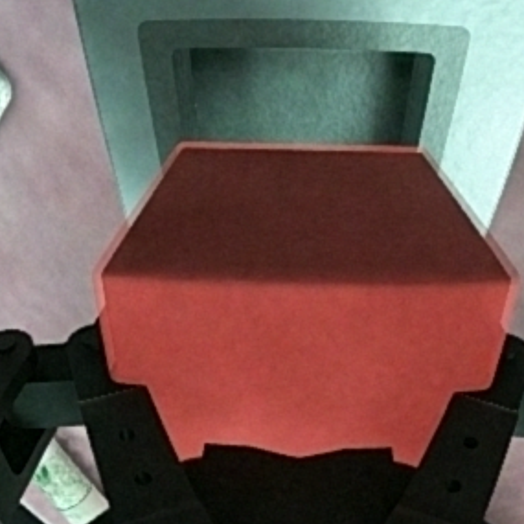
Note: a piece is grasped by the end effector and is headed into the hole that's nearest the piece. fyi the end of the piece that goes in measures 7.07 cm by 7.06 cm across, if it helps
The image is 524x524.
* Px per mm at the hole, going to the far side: 2.5

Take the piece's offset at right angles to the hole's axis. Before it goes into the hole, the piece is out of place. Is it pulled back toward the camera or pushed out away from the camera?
Pushed out

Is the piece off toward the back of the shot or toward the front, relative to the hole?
Toward the back
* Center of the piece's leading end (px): [299, 256]
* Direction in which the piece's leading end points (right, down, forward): [0.07, -0.33, 0.94]

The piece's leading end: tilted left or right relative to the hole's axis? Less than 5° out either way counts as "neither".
neither
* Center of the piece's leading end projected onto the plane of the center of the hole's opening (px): [300, 195]

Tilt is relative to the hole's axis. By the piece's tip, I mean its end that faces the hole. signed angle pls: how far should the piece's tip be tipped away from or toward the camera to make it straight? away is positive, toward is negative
-22°
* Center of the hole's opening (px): [301, 152]
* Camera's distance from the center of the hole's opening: 16.9 cm
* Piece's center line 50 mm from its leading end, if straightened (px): [295, 413]
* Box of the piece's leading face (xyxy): [176, 140, 428, 350]

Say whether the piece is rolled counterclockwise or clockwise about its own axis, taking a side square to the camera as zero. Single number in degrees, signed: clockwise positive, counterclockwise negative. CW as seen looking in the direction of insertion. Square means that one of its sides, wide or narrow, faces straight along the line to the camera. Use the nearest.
1
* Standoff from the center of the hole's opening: 25.7 mm
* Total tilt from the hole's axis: 22°
